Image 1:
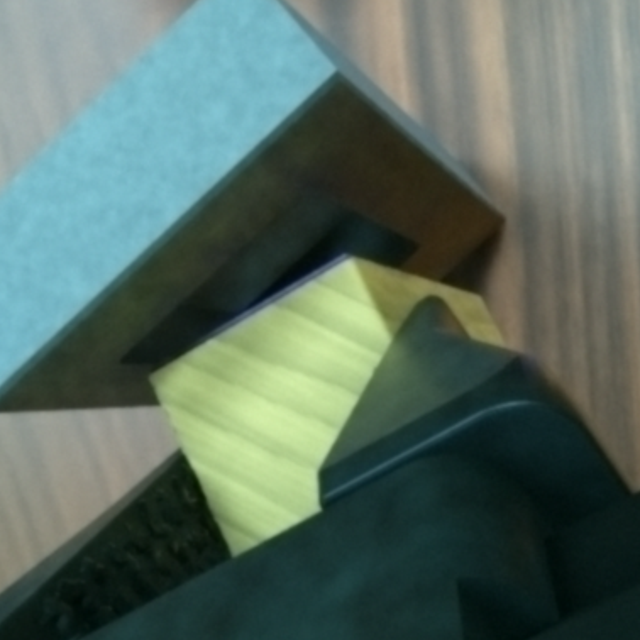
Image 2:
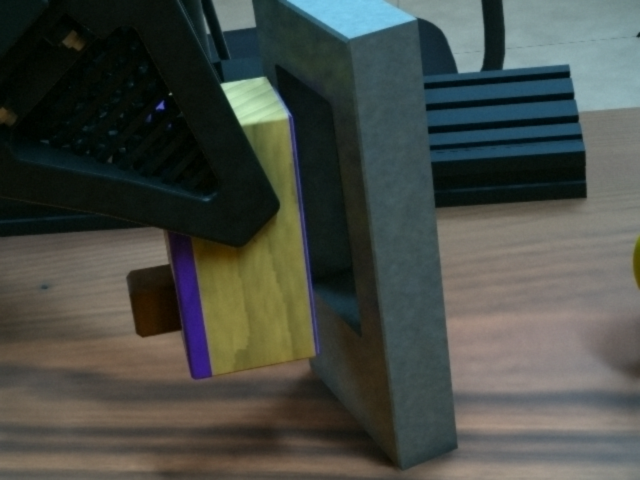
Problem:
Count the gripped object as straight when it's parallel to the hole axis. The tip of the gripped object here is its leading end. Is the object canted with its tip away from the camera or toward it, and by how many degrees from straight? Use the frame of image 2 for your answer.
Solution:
Tip toward the camera, 10°
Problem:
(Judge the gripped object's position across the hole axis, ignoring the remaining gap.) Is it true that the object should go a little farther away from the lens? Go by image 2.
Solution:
Yes
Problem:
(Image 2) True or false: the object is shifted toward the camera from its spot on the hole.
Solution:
True
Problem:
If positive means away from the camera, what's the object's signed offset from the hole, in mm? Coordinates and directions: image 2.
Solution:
-1 mm
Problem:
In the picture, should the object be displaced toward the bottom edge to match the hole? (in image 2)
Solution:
No
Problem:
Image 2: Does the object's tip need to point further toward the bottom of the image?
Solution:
No
